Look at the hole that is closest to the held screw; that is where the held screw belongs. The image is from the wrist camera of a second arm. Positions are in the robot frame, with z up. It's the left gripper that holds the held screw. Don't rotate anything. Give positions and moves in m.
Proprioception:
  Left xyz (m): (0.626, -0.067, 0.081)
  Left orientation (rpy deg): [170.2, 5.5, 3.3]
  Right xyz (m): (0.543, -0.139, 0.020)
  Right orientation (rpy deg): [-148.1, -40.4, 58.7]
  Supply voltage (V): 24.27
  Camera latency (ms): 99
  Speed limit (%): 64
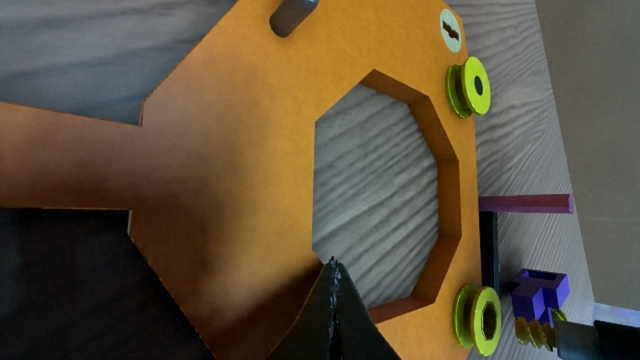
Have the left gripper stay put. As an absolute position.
(0.626, -0.067, 0.081)
